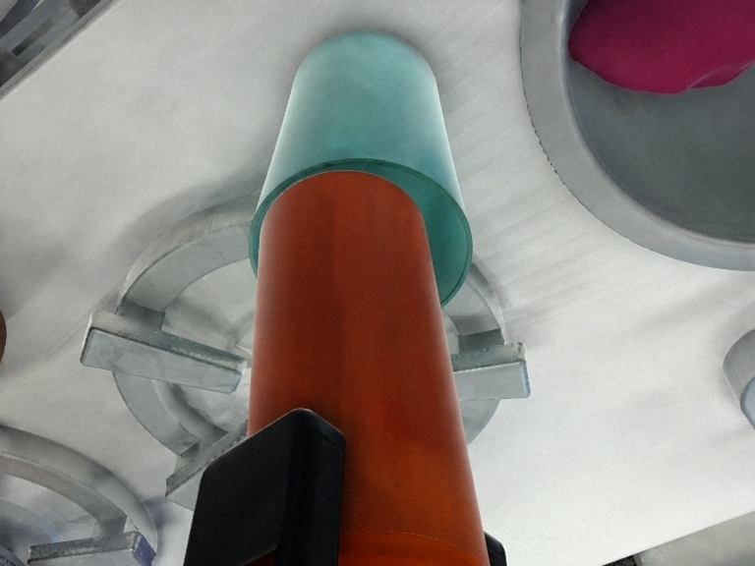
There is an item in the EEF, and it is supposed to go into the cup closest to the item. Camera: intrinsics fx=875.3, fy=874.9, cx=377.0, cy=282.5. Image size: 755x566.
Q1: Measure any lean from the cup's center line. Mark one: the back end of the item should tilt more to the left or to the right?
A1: left
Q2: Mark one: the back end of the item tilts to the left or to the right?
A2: right
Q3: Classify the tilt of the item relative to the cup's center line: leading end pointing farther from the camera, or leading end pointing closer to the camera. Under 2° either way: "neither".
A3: neither
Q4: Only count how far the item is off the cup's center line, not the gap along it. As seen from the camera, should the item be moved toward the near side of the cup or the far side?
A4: far
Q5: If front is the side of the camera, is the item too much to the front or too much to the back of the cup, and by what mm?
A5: Too much to the front, 5.8 mm.
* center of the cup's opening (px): [360, 254]
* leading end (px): [343, 236]
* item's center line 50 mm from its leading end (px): [354, 424]
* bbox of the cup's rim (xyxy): [253, 164, 467, 331]
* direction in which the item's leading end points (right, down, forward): [-0.07, -0.64, 0.76]
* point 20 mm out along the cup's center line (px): [358, 319]
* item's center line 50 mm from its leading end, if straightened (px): [332, 425]
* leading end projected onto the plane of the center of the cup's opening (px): [343, 231]
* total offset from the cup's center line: 6.9 mm
